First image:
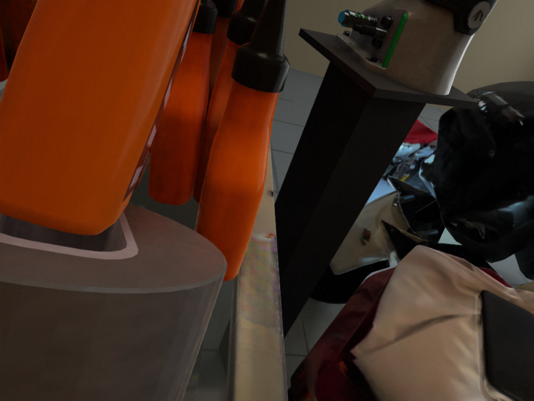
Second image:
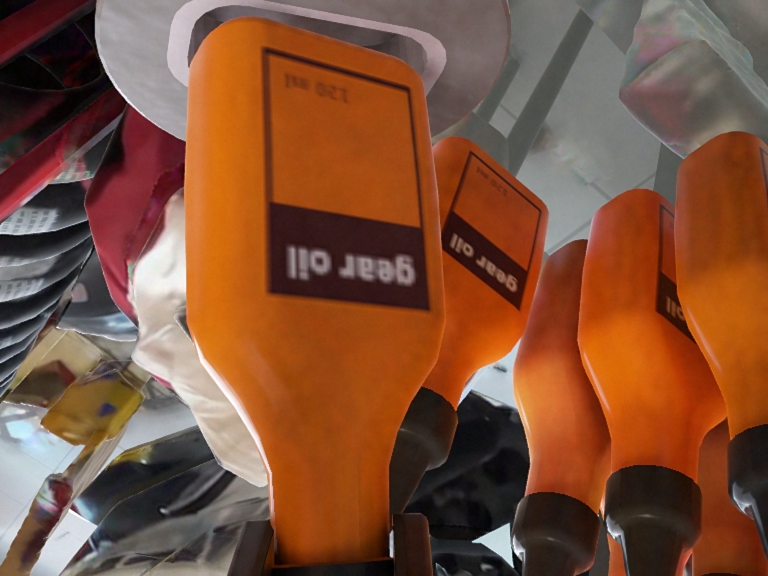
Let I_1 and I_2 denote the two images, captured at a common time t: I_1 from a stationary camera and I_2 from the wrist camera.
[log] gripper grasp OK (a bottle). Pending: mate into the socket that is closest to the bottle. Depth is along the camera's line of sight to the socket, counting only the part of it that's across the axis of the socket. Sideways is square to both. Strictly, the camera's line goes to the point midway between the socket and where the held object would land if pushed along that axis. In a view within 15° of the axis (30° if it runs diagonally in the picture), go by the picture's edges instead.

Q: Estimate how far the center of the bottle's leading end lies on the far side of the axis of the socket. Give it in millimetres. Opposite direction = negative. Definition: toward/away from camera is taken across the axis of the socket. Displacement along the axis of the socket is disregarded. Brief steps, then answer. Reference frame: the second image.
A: The second image: leading end at (309, 68), socket at (309, 63)
The first image: leading end at (63, 207), socket at (64, 214)
Let g be the gap along the axis, d the offset away from the second image's camera, and s the offset to the right in the second image
s ≈ 0.1 mm
In the second image it looks 1.0 mm out along the axis: 0.79 g + 0.62 d = 1.0
In the first image it looks -0.7 mm across the axis (right is positive): 0.96 d - 0.28 s = -0.7
Solving: g = 1.8 mm, d = -0.7 mm
Answer: -0.7
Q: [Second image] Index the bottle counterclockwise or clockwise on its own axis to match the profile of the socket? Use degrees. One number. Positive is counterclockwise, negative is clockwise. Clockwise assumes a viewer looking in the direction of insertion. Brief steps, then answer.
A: Across its leading end, its midline runs from (204, 39) to (400, 92)
Matched to the socket, that would run from (200, 52) to (409, 82)
So it's rolled about 11° clockwise
Answer: 11
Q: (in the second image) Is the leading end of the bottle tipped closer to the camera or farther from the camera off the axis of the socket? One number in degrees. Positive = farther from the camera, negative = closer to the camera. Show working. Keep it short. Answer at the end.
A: If it were straight, the bottle would be seen about 52° from end-on
It's seen about 55° from end-on
Its back end leans 55 - 52 = 3° farther from the camera, so its leading end points closer to the camera
Answer: -3
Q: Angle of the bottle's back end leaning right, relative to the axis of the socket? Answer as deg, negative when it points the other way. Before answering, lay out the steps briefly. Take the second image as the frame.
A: Leading end at (309, 68)
50 mm back along its center line: (318, 255)
If it were straight, that would be at (316, 251)
The difference has a component of 1.8 px right
At about 4.45 px/mm, that's 1.8 / 4.45 = 0.4 mm
Its back end leans asin(0.4 / 50) = 0° that way
Answer: 0
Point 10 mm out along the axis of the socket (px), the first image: (74, 181)
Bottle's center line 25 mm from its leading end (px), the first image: (93, 127)
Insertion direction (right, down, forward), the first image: [-0.32, 0.94, 0.05]
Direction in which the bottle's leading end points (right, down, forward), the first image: [-0.35, 0.94, 0.01]
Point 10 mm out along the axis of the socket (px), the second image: (310, 97)
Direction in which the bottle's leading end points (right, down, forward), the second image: [-0.07, -0.94, 0.32]
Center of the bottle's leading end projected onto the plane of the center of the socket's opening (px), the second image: (309, 61)
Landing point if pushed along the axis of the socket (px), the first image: (61, 213)
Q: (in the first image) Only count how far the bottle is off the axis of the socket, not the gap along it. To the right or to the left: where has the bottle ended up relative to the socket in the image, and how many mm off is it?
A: To the left, 0.7 mm
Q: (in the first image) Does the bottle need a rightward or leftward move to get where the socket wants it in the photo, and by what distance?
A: Rightward, 0.7 mm
